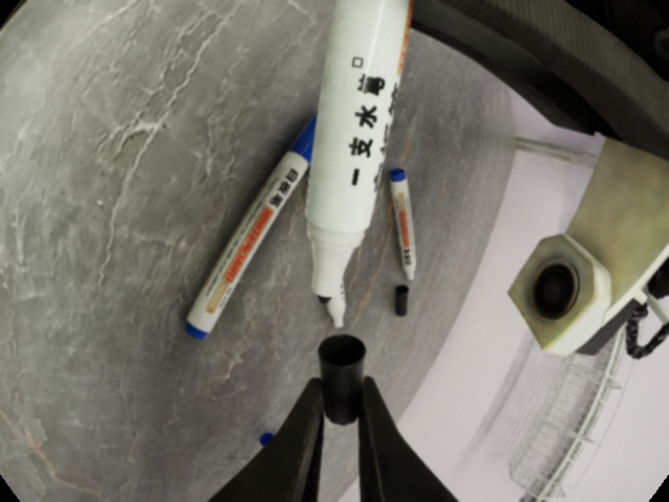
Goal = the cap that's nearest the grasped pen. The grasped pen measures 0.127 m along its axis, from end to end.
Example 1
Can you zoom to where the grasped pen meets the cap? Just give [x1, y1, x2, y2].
[210, 170, 470, 430]
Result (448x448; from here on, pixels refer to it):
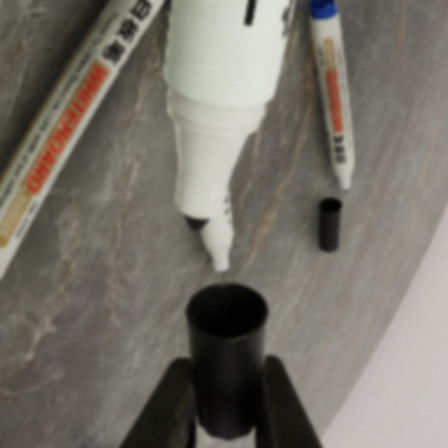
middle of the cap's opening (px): (227, 309)
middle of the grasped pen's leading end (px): (194, 229)
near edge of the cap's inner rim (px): (228, 336)
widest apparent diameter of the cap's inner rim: 72 px
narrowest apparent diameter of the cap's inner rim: 50 px
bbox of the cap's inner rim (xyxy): [191, 285, 262, 335]
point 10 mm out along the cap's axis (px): (226, 264)
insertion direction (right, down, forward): [0.03, 0.91, 0.41]
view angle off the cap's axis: 45°
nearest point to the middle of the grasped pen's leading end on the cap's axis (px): (225, 226)
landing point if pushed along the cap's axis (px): (200, 312)

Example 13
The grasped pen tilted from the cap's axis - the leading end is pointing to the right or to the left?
left

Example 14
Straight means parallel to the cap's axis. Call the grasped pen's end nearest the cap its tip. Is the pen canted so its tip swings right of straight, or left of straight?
Left

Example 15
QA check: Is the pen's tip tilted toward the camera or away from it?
The tip is tilted 7° away from the camera.

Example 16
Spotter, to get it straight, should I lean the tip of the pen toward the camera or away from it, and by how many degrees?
Toward the camera, 7°

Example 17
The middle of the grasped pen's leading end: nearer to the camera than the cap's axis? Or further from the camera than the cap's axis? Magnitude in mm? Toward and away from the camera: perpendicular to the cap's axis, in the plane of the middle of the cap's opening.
nearer, 1 mm
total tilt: 12°
